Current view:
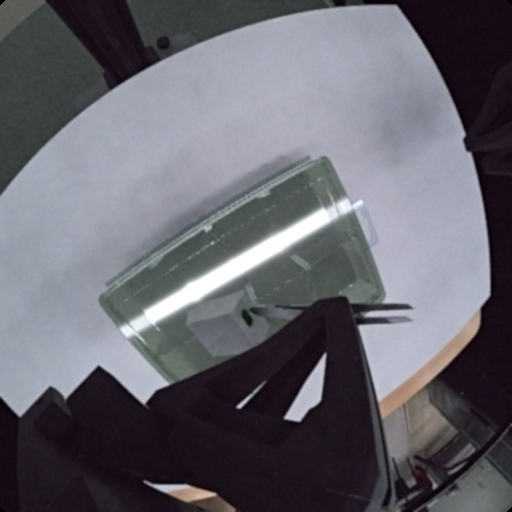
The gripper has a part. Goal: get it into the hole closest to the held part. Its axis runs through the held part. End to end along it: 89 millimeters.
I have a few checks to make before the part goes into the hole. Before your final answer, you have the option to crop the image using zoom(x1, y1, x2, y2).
zoom(200, 260, 300, 360)
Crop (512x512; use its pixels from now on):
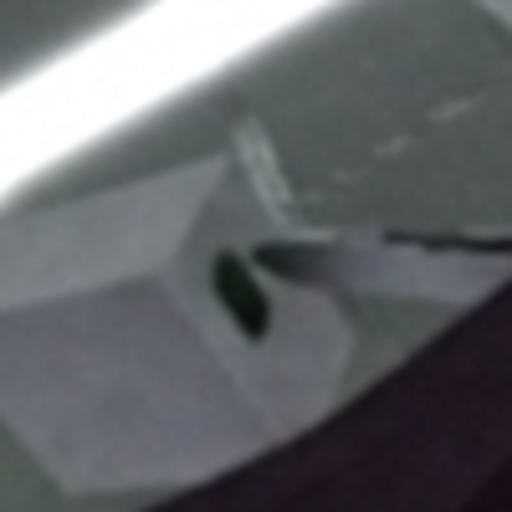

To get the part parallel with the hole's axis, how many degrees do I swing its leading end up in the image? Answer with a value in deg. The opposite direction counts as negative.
-12

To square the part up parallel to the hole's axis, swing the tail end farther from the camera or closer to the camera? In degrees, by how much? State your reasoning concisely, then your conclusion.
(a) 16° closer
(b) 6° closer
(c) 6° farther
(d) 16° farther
If it were straight, the part would be seen about 56° from end-on
It's seen about 40° from end-on
Its tail end leans 56 - 40 = 16° closer to the camera, so its leading end points farther from the camera
Final answer: d

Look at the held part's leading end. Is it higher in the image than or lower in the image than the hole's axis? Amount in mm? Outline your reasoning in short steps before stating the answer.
Leading end at x=254, y=257, hole at x=242, y=295
Gap along the axis ≈ 3.1 mm
Pushed straight in, it lands at x=232, y=262
Its miss has a component of 34.4 px up in the image
Scale that way ≈ 8.79 px/mm
Offset = 34.4 / 8.79 = 3.9 mm
Final answer: higher, 3.9 mm
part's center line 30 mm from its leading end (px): x=459, y=267
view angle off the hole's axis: 55°
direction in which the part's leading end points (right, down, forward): [-0.66, 0.13, 0.74]
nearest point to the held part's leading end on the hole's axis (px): x=264, y=290
